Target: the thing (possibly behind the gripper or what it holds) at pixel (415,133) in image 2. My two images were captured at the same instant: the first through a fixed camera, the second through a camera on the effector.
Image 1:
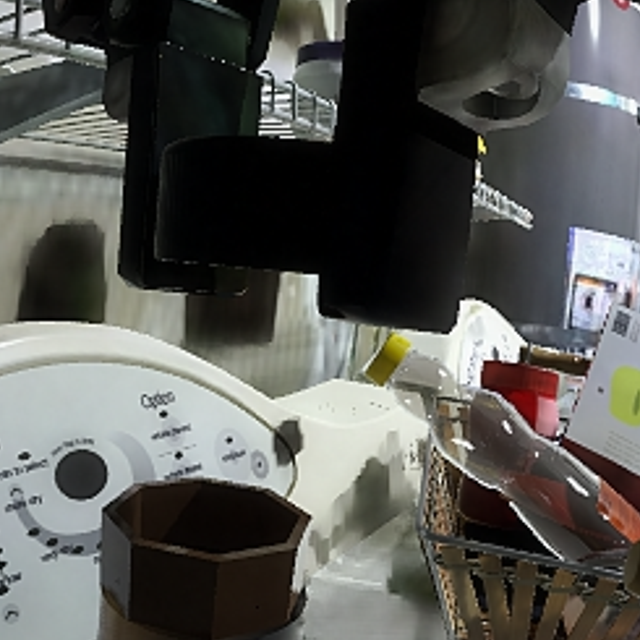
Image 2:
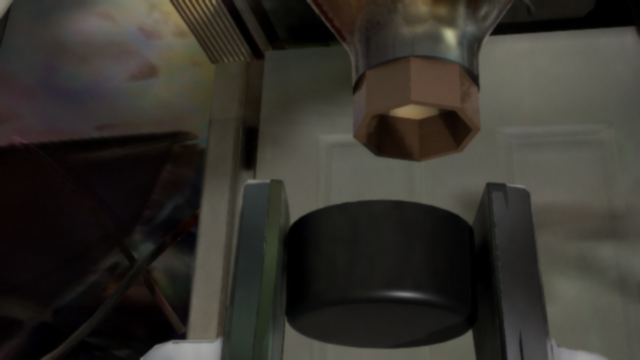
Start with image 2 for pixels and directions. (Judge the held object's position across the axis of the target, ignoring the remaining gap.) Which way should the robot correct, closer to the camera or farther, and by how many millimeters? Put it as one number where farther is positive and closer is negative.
+16.1 mm
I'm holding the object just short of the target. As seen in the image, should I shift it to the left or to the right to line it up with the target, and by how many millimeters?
To the right, 6.9 mm
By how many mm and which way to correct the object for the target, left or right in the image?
6.9 mm right
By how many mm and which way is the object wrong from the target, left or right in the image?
6.9 mm left
